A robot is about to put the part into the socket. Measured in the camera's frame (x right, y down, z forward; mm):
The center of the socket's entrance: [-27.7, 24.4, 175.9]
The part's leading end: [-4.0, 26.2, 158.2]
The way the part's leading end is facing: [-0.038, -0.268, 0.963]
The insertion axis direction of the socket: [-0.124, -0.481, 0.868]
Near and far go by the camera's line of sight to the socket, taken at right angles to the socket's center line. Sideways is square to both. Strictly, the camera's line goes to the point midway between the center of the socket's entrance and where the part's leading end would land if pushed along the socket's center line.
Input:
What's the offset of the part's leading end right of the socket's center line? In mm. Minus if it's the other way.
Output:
22
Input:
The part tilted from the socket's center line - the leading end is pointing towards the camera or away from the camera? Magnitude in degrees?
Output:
13° away
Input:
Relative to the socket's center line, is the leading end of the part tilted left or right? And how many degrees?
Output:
5° right
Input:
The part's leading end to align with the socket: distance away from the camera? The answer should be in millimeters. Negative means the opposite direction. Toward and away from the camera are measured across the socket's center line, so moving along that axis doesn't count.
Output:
7
